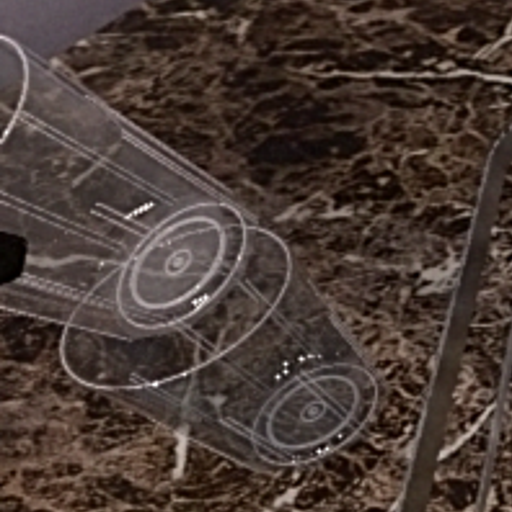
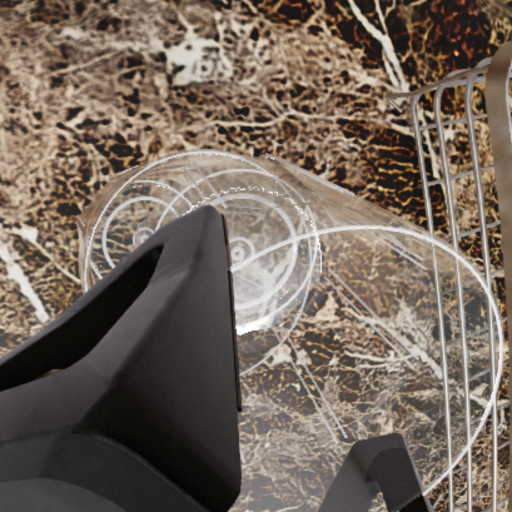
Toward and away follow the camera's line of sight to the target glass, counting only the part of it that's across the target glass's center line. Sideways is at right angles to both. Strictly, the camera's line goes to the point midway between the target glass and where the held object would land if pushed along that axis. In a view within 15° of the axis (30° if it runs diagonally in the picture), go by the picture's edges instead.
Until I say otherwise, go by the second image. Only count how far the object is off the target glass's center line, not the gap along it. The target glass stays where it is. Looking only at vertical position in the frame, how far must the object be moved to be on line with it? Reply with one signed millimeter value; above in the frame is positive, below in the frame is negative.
-11 mm

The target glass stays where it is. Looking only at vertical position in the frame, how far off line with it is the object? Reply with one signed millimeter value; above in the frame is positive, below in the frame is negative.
+11 mm

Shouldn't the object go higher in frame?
No

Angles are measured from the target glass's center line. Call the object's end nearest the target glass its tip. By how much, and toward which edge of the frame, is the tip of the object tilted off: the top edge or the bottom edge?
15° toward the top edge

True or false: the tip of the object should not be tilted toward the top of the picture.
True

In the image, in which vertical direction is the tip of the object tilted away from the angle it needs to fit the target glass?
Up

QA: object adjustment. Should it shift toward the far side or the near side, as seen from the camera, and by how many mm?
Near side, 1 mm

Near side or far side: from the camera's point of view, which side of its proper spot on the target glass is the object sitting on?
Far side

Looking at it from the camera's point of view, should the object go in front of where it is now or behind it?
front
